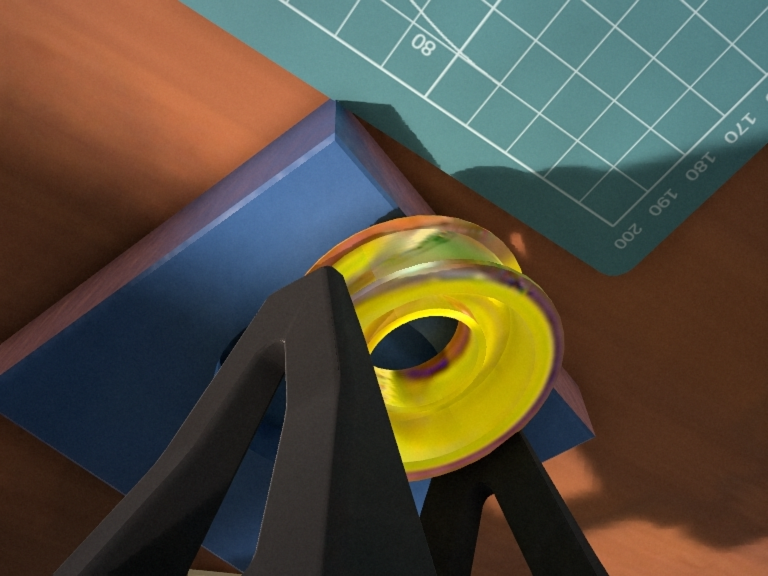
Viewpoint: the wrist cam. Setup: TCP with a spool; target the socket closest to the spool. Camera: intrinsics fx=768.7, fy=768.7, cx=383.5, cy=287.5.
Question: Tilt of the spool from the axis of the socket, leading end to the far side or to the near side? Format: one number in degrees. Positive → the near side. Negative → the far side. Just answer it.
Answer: 0

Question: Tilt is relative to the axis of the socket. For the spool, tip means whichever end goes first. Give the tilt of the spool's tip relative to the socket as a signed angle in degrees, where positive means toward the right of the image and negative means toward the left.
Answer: -13°

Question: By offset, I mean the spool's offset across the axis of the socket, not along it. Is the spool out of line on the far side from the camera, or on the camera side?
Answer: On the camera side, 25.0 mm.

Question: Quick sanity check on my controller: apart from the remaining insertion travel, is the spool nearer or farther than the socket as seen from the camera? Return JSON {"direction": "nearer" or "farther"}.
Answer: {"direction": "nearer"}
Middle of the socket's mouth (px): [331, 394]
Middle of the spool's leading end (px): [406, 327]
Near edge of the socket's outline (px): [325, 301]
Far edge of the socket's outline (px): [336, 472]
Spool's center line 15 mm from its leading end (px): [430, 378]
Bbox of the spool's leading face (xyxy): [280, 215, 525, 420]
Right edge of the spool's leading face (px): [524, 306]
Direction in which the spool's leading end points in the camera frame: [-0.26, -0.56, 0.78]
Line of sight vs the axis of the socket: 44 deg
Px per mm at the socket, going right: 4.6
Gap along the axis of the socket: 7.9 mm
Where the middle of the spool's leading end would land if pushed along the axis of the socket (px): [404, 301]
